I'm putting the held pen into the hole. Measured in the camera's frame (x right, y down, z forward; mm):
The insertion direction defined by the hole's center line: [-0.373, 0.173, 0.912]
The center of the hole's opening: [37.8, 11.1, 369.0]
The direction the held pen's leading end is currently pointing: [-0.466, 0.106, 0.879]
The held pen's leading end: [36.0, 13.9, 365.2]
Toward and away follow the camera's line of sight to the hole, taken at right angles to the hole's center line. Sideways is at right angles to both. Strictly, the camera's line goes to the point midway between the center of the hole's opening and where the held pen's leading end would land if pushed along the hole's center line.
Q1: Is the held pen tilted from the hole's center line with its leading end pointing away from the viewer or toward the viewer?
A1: Toward
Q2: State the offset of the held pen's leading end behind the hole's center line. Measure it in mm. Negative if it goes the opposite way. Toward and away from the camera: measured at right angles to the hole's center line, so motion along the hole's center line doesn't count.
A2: -3.8
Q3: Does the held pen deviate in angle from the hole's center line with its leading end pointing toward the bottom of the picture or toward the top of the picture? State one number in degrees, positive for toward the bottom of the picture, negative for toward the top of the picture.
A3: -5
